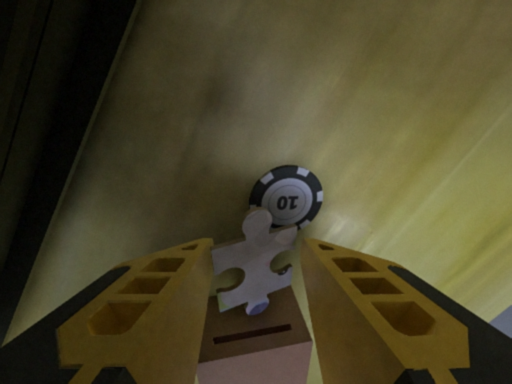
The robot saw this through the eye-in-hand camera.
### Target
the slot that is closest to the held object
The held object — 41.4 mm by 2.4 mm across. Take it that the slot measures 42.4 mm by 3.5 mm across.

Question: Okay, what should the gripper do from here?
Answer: Tilt the held object's rear end 3° further from the camera, pivoting on its leading end. Roll it 13° clockwise, as seen from its rear end. Move the held object 3 mm to the left and 11 mm nearer to the camera. Then guide it straight in.
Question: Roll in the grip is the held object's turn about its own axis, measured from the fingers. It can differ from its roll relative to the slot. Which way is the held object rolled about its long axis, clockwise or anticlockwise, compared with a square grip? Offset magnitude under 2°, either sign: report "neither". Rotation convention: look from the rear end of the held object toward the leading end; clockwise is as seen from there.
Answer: Anticlockwise
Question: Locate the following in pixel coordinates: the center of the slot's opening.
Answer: [253, 333]
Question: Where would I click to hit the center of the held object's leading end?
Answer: [256, 311]
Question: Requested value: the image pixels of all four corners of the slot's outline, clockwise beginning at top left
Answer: [212, 337], [290, 323], [292, 329], [212, 344]
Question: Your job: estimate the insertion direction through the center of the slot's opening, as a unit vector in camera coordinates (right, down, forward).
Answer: [0.02, 0.91, 0.42]
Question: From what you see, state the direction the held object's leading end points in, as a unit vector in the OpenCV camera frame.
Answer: [0.00, 0.88, 0.47]
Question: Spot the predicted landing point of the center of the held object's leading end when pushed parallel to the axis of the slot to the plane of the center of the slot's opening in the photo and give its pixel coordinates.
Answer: [256, 314]
